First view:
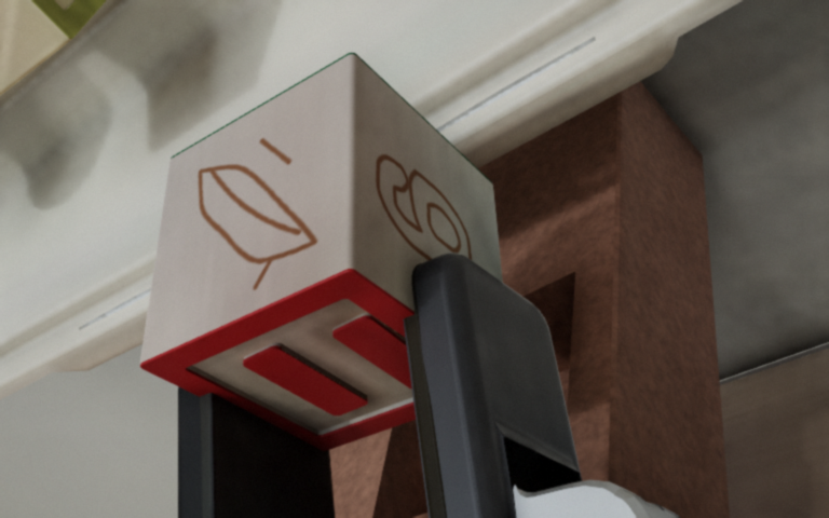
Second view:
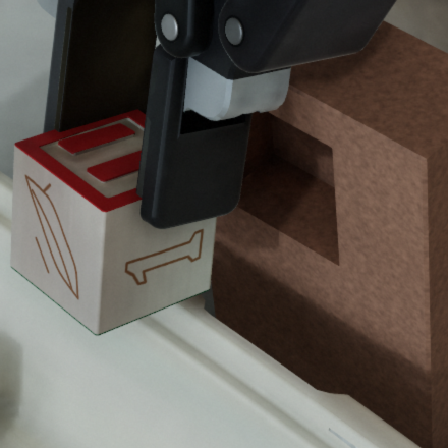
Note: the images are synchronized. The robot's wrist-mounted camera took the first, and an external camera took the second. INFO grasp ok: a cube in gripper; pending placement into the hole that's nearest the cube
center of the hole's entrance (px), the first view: (474, 399)
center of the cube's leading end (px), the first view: (406, 317)
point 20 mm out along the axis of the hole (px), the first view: (382, 322)
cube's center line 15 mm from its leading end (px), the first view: (332, 266)
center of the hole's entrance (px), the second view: (274, 173)
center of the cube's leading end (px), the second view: (171, 197)
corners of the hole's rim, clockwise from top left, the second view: (207, 78), (332, 147), (339, 266), (221, 196)
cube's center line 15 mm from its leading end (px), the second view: (113, 218)
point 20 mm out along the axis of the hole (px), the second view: (210, 225)
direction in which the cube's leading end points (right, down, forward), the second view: [0.72, -0.32, 0.62]
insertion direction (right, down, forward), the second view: [0.64, -0.57, 0.52]
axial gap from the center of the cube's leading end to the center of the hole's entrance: 22.5 mm
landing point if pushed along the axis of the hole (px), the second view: (243, 139)
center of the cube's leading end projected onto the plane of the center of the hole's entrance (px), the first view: (514, 409)
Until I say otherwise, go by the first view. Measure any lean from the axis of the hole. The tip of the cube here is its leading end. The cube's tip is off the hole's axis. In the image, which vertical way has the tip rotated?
Up
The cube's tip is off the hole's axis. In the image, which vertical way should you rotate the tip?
Down
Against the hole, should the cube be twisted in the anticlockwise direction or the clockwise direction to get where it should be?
clockwise
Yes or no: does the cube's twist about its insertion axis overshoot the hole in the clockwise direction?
No
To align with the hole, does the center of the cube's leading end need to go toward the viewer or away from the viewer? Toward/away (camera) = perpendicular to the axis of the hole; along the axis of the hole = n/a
away
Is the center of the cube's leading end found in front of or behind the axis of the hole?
in front
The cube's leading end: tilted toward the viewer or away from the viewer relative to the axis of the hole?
away
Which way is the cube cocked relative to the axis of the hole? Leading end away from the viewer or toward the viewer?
away
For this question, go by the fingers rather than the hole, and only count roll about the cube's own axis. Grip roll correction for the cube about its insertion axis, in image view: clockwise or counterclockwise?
counterclockwise
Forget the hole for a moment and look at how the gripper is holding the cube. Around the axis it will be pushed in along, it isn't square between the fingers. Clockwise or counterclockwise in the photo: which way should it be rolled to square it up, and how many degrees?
counterclockwise, 2 degrees
